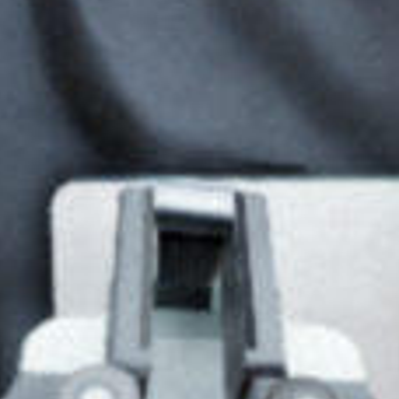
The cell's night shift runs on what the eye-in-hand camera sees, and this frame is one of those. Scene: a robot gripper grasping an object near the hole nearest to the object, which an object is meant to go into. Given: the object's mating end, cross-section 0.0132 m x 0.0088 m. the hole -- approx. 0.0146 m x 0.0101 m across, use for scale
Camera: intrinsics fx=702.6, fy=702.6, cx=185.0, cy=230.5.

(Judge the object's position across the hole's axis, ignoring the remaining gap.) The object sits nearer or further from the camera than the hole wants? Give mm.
Nearer, 4.7 mm.
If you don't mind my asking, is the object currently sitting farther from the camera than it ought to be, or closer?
closer
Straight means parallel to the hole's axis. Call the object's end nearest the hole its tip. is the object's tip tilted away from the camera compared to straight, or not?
yes
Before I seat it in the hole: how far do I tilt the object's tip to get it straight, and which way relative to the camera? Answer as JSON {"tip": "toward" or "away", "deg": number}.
{"tip": "toward", "deg": 22}
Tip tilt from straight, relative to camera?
22° away from the camera.
